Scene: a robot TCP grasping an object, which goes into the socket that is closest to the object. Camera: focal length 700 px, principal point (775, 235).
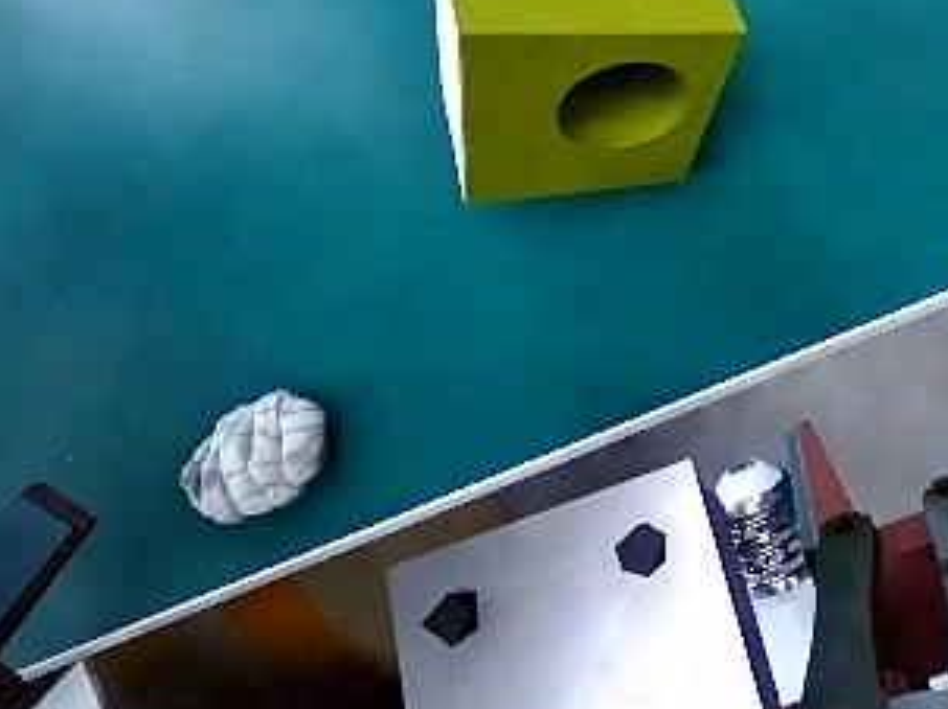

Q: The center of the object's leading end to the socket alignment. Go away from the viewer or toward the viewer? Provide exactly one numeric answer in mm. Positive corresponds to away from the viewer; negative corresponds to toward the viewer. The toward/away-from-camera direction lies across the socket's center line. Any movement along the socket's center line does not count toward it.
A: 2

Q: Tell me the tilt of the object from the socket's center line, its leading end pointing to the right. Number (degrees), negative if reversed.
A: -2

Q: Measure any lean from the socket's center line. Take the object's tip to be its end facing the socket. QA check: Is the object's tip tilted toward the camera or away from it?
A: The tip is tilted 22° toward the camera.

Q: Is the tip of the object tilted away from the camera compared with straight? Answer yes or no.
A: no
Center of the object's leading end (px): (740, 467)
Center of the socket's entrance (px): (626, 108)
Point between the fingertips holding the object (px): (751, 484)
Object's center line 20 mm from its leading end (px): (767, 542)
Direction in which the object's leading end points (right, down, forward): [-0.33, -0.94, 0.01]
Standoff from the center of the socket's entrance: 116 mm
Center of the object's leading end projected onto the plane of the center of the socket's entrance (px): (625, 104)
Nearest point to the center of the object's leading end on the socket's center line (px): (740, 468)
